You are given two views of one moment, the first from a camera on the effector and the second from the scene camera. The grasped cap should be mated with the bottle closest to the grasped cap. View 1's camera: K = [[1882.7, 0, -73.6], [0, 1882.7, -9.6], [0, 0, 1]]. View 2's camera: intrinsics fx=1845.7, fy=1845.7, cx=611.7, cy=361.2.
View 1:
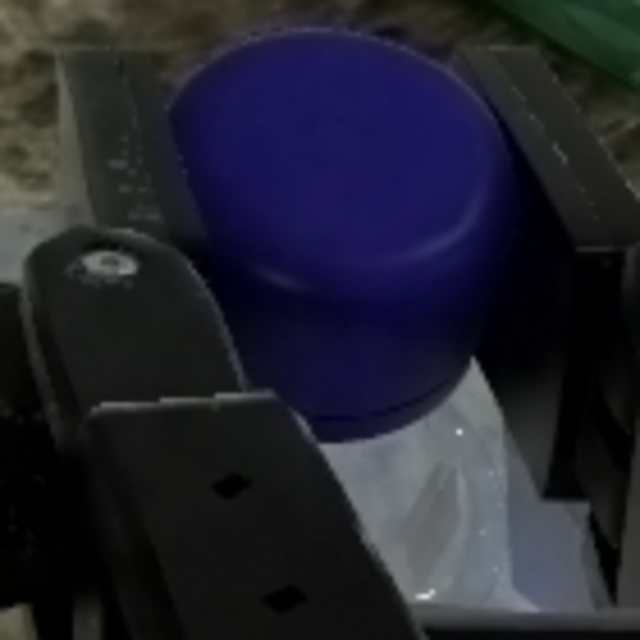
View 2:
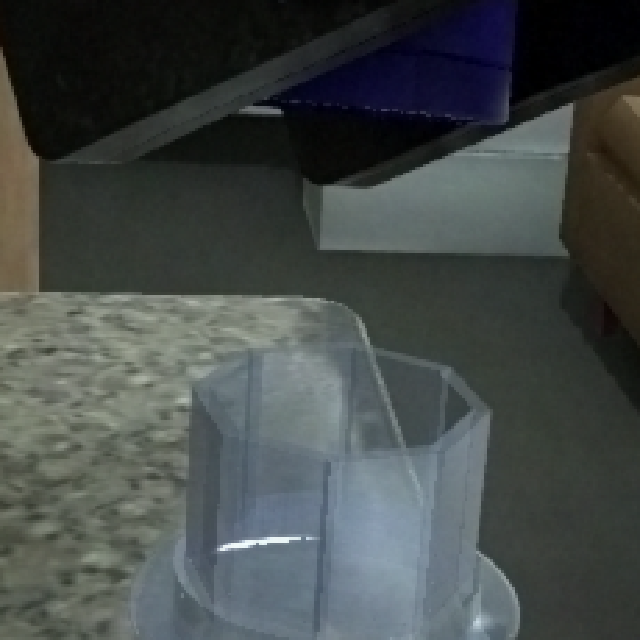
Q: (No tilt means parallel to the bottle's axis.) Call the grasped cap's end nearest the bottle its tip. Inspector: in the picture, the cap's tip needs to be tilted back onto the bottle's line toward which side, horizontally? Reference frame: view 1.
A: Right
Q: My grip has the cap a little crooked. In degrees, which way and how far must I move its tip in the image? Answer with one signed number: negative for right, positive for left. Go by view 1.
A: -15°
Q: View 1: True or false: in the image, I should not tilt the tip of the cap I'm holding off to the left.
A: True
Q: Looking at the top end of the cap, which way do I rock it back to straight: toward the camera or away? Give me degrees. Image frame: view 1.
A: Toward the camera, 8°
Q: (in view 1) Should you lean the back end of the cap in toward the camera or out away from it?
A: toward
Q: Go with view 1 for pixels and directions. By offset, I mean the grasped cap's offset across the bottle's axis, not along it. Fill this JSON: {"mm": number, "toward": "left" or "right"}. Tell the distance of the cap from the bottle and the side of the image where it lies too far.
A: {"mm": 1.9, "toward": "right"}
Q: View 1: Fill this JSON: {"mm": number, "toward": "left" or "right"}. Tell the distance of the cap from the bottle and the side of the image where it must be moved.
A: {"mm": 1.9, "toward": "left"}
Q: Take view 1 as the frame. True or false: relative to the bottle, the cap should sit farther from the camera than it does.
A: False
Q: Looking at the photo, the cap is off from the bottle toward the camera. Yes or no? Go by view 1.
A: No
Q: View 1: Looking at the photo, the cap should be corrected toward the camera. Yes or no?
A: Yes
